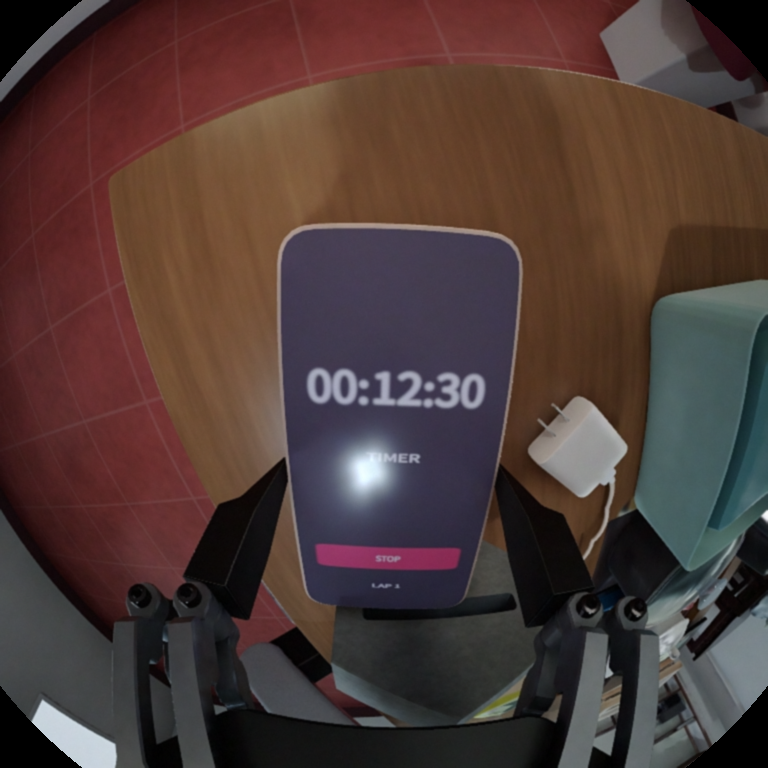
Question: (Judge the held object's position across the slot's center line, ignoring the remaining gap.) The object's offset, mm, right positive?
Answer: -28 mm
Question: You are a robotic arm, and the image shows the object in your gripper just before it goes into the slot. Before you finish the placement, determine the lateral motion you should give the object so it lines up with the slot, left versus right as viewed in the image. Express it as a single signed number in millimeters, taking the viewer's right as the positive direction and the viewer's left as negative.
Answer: +28 mm
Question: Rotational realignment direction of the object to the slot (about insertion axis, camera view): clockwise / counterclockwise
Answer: counterclockwise
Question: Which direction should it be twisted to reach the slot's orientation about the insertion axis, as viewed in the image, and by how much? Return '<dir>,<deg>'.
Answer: counterclockwise,2.6
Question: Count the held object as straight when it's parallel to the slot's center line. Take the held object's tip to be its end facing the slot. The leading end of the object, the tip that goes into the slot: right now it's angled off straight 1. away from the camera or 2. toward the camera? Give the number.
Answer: 2
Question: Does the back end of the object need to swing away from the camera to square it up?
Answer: No
